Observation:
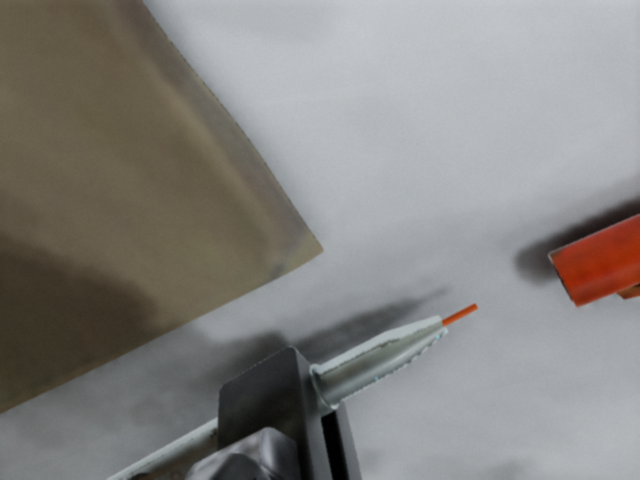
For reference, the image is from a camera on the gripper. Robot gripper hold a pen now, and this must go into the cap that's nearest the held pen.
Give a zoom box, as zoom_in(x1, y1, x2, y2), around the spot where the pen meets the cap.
zoom_in(340, 140, 620, 420)
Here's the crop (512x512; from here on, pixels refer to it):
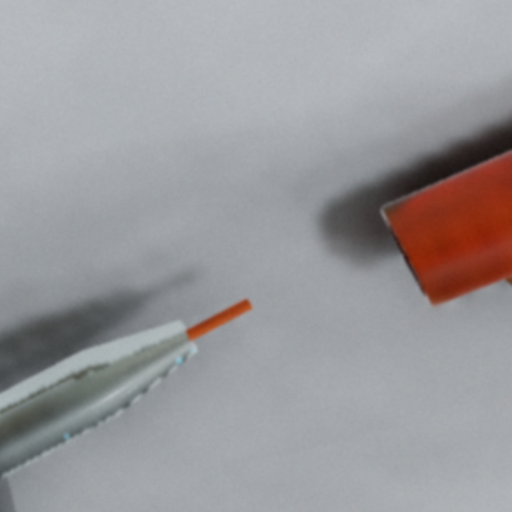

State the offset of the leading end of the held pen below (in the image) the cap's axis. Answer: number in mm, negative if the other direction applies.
-2

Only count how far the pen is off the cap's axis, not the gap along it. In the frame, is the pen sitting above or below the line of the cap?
Above

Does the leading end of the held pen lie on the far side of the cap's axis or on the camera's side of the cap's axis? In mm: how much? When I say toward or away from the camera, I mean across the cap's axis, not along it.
Unclear from this view: somewhere between 22 mm to the camera's side and 1 mm to the far side. A closer look or another angle would help.

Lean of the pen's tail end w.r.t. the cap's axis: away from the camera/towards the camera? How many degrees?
towards, 4.3°

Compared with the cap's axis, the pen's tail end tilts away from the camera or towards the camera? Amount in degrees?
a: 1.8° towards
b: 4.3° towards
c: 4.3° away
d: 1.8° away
b

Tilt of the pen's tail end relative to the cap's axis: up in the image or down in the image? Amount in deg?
down, 5.3°

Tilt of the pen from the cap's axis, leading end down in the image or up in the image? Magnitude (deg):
up, 5.3°
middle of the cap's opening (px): [405, 256]
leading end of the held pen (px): [250, 302]
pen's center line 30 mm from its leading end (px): [28, 420]
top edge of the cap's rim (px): [385, 218]
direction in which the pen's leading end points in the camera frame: [0.83, -0.51, -0.22]
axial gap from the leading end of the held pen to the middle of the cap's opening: 17 mm
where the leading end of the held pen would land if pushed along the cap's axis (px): [398, 240]
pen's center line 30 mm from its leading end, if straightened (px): [24, 397]
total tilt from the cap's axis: 6.8°
